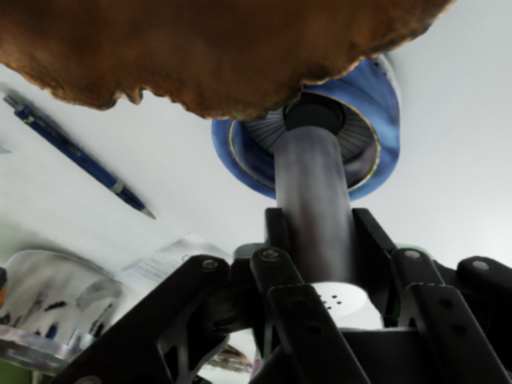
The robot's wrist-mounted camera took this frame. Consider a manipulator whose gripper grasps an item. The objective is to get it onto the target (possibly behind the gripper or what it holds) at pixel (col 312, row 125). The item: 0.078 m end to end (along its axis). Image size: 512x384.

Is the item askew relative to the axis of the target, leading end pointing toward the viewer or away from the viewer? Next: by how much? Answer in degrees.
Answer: 3 degrees away

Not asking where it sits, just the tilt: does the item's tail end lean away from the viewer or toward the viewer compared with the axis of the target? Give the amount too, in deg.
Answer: 3 degrees toward

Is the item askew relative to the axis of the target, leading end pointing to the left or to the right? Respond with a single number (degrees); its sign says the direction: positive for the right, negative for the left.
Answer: -12

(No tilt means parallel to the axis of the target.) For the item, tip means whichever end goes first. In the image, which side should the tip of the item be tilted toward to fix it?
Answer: Right

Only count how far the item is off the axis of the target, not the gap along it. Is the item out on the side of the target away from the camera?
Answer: No

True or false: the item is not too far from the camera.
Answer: True
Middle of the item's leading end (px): [306, 151]
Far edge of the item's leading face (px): [302, 172]
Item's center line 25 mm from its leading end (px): [311, 190]
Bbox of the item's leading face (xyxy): [274, 126, 338, 172]
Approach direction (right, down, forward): [0.21, -0.78, 0.59]
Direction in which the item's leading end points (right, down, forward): [0.00, -0.76, 0.64]
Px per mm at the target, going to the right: 1.9
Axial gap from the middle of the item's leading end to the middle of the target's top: 20 mm
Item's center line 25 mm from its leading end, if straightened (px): [298, 190]
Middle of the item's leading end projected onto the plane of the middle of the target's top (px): [311, 123]
